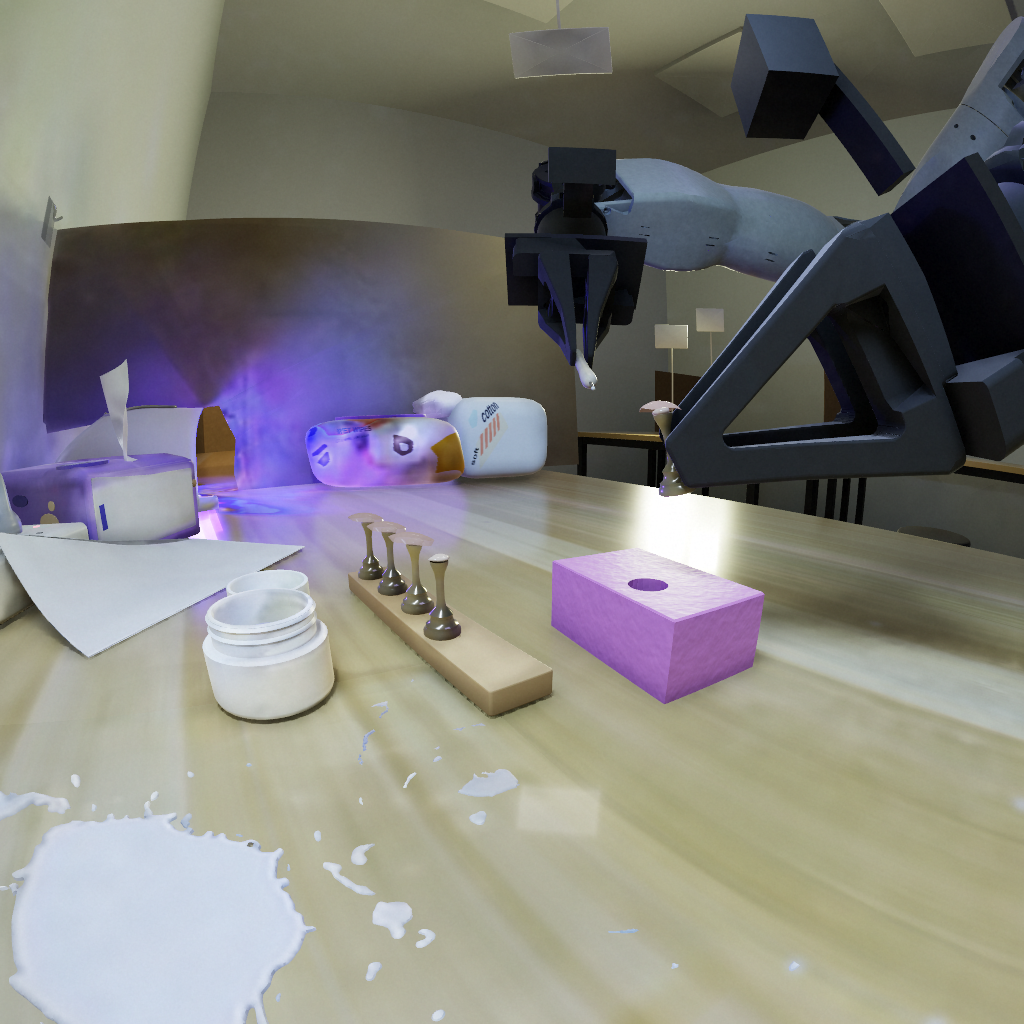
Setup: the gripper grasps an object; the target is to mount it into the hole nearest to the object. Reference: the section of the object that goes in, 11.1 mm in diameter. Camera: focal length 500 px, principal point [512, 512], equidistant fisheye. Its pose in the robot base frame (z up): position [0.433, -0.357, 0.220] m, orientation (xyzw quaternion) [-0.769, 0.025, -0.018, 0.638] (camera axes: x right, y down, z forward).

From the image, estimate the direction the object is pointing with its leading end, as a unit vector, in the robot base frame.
[0.23, -0.05, -0.97]
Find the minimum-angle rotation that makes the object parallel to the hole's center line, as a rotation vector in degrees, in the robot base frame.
[3, 13, 0]
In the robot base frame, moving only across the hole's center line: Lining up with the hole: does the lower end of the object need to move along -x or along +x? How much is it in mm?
9 mm -x
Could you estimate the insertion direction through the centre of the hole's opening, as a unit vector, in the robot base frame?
[0.00, 0.00, -1.00]
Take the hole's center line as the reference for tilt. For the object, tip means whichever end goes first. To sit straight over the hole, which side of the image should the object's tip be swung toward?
Left
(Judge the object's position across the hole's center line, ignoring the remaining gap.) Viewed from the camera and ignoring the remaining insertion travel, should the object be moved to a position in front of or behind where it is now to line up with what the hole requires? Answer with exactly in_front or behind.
in_front
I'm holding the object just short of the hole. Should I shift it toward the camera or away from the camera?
I should shift it toward the camera.
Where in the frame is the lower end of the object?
[678, 492]
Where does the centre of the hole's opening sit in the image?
[648, 584]
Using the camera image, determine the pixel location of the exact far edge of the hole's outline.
[649, 578]
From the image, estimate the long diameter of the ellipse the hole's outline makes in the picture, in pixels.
40
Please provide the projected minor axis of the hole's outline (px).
13
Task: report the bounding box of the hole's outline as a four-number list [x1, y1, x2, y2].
[627, 578, 668, 591]
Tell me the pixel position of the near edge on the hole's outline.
[647, 591]
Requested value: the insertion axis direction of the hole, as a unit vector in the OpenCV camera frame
[0.01, 0.98, 0.18]
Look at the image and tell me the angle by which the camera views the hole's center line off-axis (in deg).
71
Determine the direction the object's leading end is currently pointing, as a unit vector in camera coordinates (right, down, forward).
[0.23, 0.96, 0.15]
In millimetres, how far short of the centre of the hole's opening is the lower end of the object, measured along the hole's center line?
26 mm
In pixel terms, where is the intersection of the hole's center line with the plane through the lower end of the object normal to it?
[653, 493]
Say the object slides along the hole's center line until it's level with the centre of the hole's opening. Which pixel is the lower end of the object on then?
[672, 580]
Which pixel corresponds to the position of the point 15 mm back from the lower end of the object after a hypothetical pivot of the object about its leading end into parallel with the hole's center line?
[680, 439]
